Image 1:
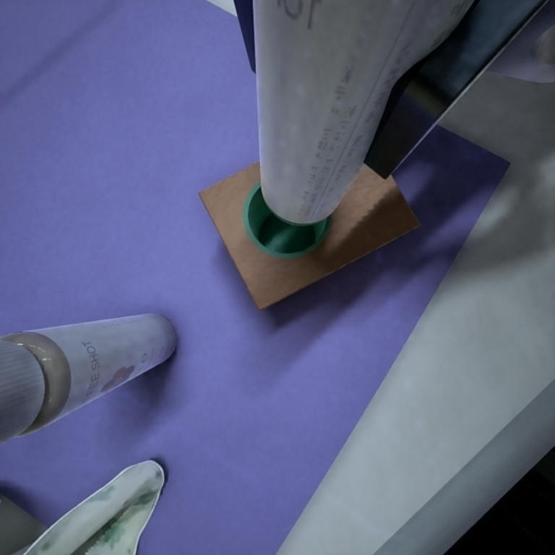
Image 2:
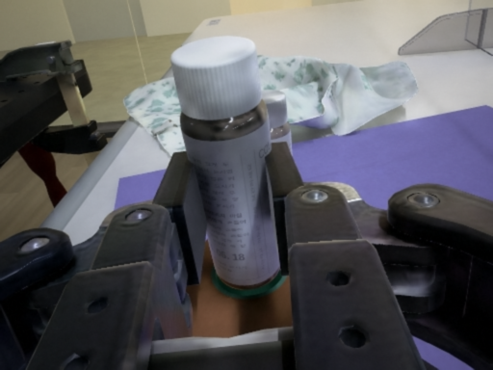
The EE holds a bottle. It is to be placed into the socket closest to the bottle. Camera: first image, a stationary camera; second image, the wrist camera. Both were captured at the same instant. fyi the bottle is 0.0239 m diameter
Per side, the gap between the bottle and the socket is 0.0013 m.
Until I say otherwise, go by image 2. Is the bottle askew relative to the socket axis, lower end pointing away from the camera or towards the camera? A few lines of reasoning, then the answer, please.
Lower end at (248, 265)
50 mm back along its center line: (228, 146)
If it were straight, that would be at (230, 138)
The difference has a component of 7.5 px towards the camera
At about 1.43 px/mm, that's 7.5 / 1.43 = 5.2 mm
Its upper end leans asin(5.2 / 50) = 6° that way, so its lower end points away from the camera
Answer: Away
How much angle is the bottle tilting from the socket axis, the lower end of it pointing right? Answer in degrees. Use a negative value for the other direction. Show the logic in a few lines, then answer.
Lower end at (248, 265)
50 mm back along its center line: (228, 146)
If it were straight, that would be at (230, 138)
The difference has a component of 2.5 px left
At about 3.46 px/mm, that's 2.5 / 3.46 = 0.7 mm
Its upper end leans asin(0.7 / 50) = 1° that way, so its lower end points right
Answer: +1
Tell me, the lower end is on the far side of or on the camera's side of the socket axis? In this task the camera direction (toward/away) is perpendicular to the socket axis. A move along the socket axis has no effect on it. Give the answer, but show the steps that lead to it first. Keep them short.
Image 2: lower end at (248, 265), socket at (249, 269)
Image 1: lower end at (300, 190), socket at (287, 214)
Let g be the gap along the axis, d the offset away from image 2's camera, and s the offset to the right in image 2
s ≈ -0.1 mm
In image 2 it looks 1.4 mm out along the axis: 0.74 g + 0.68 d = 1.4
In image 1 it looks 7.1 mm out along the axis: 0.31 g - 0.75 d + 0.58 s = 7.1
Solving: g = 7.7 mm, d = -6.4 mm
Answer: Camera's side
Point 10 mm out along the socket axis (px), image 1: (287, 203)
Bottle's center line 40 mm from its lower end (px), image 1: (338, 53)
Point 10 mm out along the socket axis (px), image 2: (246, 249)
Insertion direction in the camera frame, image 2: [0.11, 0.85, 0.51]
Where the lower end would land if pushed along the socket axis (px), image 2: (250, 281)
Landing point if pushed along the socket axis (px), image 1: (299, 200)
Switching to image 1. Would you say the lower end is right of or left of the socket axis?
Right
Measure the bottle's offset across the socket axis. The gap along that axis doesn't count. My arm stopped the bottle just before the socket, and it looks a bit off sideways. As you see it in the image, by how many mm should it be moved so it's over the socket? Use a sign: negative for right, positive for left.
+3.6 mm
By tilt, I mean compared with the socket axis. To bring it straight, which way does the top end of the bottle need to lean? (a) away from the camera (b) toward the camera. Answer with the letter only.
b
